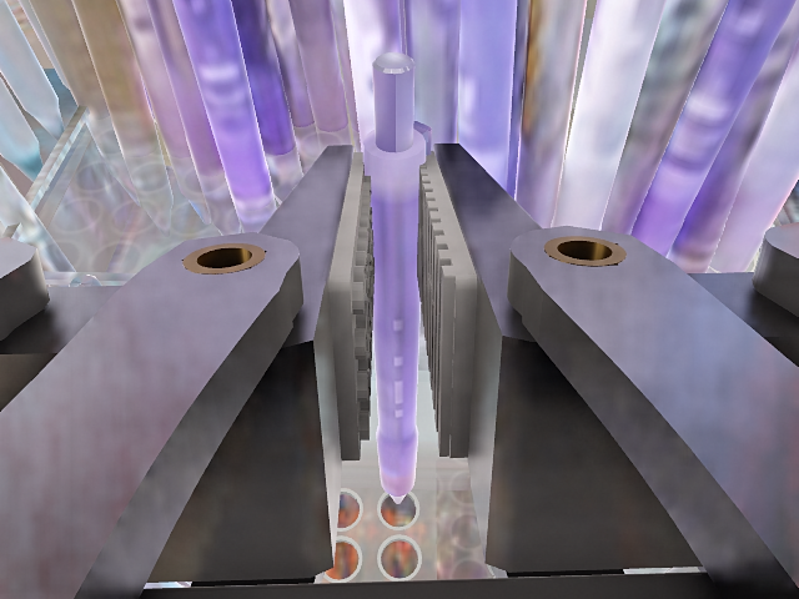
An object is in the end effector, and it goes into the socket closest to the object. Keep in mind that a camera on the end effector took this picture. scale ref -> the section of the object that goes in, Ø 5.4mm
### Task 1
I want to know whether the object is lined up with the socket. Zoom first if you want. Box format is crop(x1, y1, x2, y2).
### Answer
crop(340, 450, 470, 580)
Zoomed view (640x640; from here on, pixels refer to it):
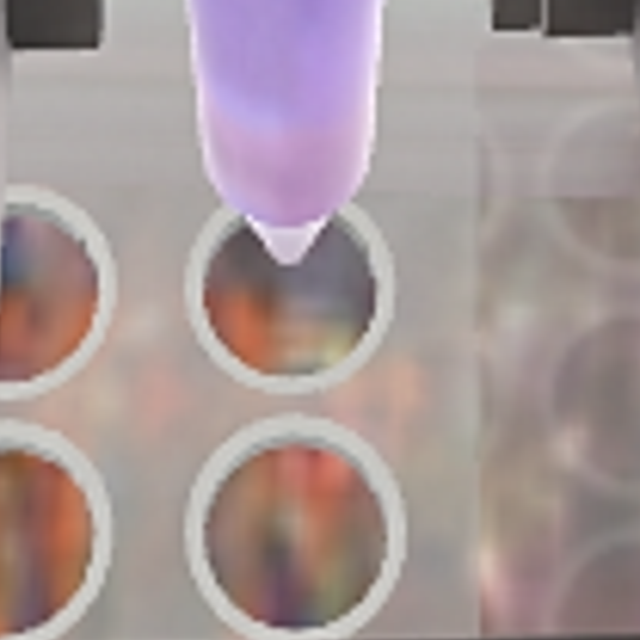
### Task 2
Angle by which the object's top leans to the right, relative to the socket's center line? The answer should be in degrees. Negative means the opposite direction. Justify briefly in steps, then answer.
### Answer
Bottom at (287, 256)
30 mm back along its center line: (285, 36)
If it were straight, that would be at (290, 92)
The difference has a component of 6.5 px to the left
At about 17.4 px/mm, that's 6.5 / 17.4 = 0.4 mm
Its top leans asin(0.4 / 30) = 1° that way, so its bottom points to the right
Final answer: -1
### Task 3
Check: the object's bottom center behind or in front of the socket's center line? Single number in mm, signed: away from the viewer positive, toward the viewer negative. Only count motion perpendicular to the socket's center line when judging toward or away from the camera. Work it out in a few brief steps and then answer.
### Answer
Bottom at (287, 256), socket at (290, 285)
Gap along the axis ≈ 1.1 mm
Pushed straight in, it lands at (287, 261)
Its miss has a component of 23.9 px away from the viewer
Scale that way ≈ 15.47 px/mm
Offset = 23.9 / 15.47 = 1.5 mm
Final answer: 1.5
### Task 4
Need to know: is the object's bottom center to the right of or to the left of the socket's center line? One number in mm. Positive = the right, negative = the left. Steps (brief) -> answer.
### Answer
Bottom at (287, 256), socket at (290, 285)
Gap along the axis ≈ 1.1 mm
Pushed straight in, it lands at (287, 261)
Its miss has a component of 3.0 px to the left
Scale that way ≈ 15.24 px/mm
Offset = 3.0 / 15.24 = 0.2 mm
Final answer: -0.2
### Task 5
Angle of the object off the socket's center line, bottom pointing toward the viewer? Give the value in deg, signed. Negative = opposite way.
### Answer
6
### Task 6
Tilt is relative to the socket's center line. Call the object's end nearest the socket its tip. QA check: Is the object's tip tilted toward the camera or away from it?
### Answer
The tip is tilted 6° toward the camera.
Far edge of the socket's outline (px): (292, 196)
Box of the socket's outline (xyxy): [202, 197, 378, 376]
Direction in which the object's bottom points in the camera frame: [0.00, 0.68, 0.74]
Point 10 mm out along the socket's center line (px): (291, 236)
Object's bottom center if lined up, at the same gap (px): (290, 280)
